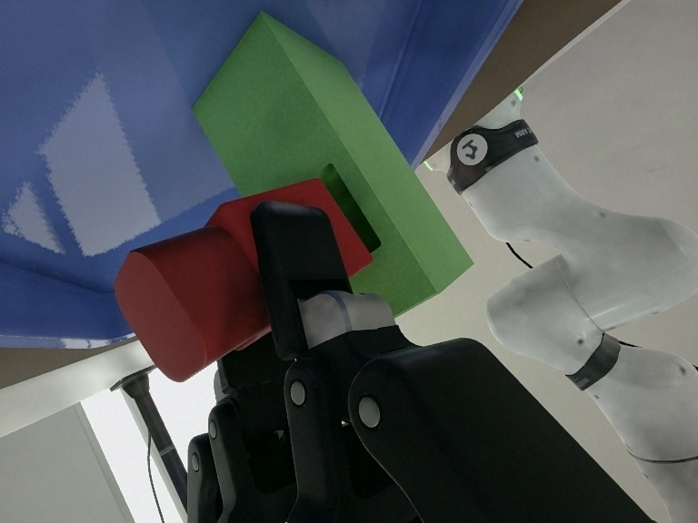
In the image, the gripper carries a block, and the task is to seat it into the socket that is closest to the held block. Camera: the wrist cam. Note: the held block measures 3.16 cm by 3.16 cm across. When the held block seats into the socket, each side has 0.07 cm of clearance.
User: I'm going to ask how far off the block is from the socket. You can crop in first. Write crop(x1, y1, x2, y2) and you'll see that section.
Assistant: crop(130, 60, 470, 400)
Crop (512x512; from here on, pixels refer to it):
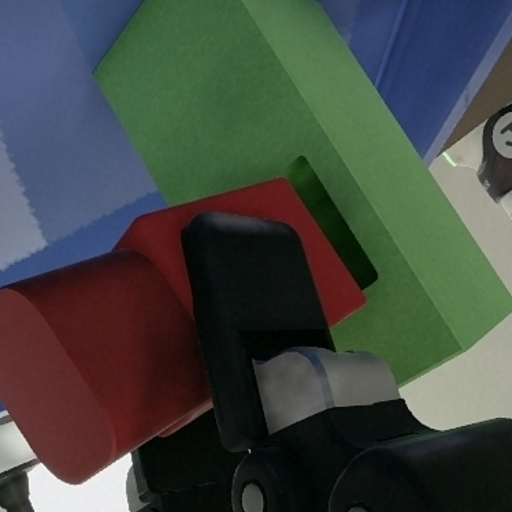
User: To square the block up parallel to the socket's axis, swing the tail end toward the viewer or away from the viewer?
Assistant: toward
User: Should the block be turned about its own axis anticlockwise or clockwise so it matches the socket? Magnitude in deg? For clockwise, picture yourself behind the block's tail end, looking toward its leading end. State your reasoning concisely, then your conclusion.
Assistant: Across its leading end, its midline runs from [243, 215] to [322, 332]
Matched to the socket, that would run from [243, 216] to [323, 332]
So it's rolled about 1° clockwise
Answer: 1° anticlockwise
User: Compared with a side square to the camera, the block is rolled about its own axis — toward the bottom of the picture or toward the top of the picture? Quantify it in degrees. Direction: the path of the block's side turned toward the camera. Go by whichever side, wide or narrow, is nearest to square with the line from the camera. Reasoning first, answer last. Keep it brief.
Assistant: Across its leading end, its midline runs from [243, 215] to [322, 332]
Square to the camera, that would run from [250, 209] to [314, 336]
So it's rolled about 10° toward the top of the picture
Answer: 10° up
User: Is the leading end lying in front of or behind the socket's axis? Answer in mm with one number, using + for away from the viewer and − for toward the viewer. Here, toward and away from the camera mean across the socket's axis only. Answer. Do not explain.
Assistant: -1.0
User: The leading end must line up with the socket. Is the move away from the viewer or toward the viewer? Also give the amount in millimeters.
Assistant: 1.0 mm away
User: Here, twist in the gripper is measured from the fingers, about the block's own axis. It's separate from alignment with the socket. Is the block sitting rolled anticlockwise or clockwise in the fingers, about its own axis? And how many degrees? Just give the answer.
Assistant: 1° clockwise
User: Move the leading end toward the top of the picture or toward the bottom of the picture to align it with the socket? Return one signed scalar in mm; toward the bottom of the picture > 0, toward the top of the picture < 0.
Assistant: -3.8
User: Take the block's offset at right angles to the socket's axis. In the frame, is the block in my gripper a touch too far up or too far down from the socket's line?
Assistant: down
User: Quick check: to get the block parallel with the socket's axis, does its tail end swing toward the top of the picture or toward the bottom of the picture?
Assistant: up
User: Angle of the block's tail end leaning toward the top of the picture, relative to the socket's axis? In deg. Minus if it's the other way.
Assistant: -10
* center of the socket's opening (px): [289, 255]
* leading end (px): [282, 273]
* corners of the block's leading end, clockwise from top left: [284, 173], [369, 301], [281, 359], [209, 250]
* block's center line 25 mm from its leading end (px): [201, 313]
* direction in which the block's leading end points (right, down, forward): [0.55, -0.34, 0.76]
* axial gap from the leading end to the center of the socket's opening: 5.5 mm
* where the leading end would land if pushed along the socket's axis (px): [296, 271]
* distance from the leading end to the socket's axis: 4.0 mm
